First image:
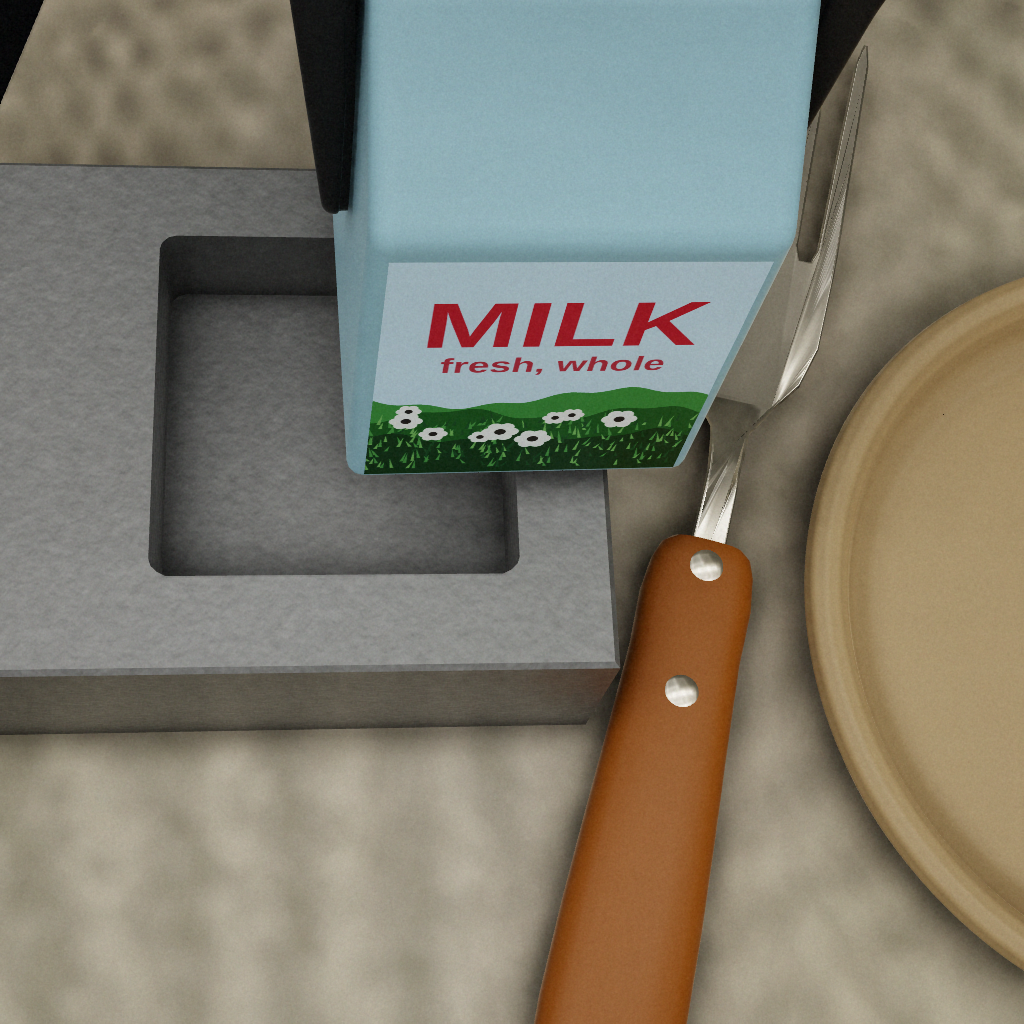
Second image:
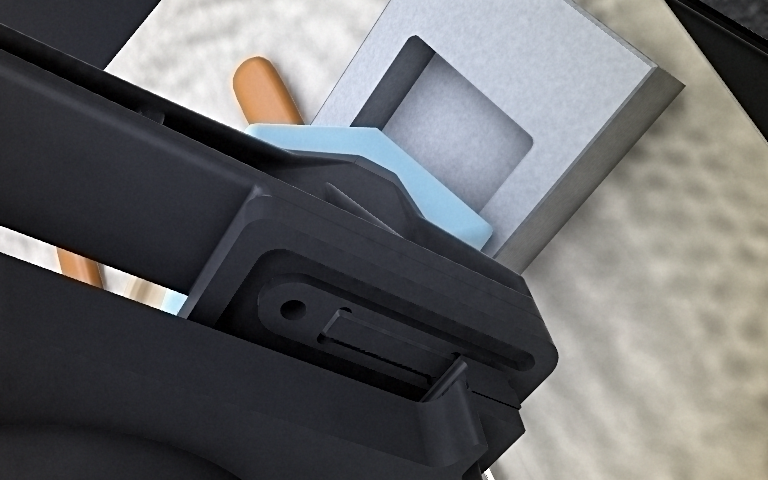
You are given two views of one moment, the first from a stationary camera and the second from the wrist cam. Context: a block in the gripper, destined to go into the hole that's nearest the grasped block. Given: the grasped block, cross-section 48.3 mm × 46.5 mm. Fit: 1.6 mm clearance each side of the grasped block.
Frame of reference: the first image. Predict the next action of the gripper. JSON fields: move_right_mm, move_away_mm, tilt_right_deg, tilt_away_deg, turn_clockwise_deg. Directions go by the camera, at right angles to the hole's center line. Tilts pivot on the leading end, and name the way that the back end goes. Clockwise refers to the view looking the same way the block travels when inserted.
{"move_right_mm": -22.1, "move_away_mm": -13.4, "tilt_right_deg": -1, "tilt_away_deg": -5, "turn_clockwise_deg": 2}
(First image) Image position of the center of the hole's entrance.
[335, 399]
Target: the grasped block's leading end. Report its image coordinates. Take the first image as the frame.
[502, 323]
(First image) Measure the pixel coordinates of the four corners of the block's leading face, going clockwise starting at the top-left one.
[331, 183], [640, 185], [683, 471], [347, 479]
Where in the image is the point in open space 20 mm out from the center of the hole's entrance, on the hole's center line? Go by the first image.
[335, 334]
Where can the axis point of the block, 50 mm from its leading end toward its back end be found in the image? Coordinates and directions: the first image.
[558, 93]
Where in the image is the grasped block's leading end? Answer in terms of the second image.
[393, 237]
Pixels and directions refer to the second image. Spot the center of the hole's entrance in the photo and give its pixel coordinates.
[420, 153]
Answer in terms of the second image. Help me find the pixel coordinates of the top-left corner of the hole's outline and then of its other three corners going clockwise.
[412, 31], [537, 141], [429, 275], [324, 163]
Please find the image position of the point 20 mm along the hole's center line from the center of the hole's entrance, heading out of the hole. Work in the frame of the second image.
[383, 148]
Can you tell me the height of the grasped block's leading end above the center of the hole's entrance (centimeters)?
0.30 cm
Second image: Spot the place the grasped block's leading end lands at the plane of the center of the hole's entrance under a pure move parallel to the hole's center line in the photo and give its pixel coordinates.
[398, 236]
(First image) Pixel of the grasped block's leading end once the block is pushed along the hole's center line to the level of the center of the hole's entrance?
[500, 333]
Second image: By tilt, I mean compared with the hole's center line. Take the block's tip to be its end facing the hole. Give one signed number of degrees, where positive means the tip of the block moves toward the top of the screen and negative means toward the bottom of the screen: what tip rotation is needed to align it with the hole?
-4
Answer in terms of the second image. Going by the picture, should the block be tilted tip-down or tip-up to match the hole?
tip-down
